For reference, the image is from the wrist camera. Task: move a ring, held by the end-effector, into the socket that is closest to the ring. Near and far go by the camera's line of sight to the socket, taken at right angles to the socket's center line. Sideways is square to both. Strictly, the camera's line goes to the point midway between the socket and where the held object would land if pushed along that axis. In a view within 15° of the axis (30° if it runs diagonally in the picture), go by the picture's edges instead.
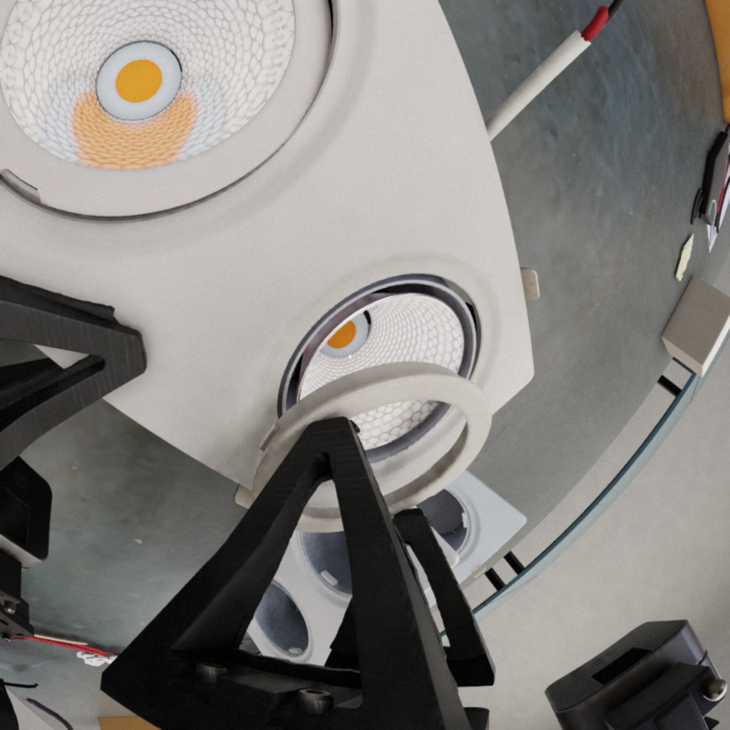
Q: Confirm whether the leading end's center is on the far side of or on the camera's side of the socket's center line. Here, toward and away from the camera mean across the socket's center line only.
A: Far side
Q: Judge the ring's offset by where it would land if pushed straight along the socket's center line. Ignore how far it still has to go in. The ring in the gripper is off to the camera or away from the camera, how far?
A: Away from the camera, 2.8 mm.
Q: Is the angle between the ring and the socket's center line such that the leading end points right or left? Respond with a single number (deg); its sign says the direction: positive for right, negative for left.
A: 9
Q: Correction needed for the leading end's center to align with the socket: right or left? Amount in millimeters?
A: Right, 20.2 mm
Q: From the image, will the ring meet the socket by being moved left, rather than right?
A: No
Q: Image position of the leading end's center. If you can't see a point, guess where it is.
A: [371, 449]
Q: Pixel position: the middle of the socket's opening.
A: [396, 389]
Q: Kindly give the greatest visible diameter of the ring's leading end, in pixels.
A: 228 px
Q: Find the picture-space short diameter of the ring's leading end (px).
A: 127 px
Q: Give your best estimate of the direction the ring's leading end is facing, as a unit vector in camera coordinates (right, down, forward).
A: [-0.33, -0.63, 0.70]
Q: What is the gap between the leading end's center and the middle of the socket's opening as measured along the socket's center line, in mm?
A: 12.7 mm
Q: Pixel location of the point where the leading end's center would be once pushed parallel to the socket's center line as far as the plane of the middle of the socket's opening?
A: [355, 426]
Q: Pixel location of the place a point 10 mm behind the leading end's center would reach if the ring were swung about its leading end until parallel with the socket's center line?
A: [385, 470]
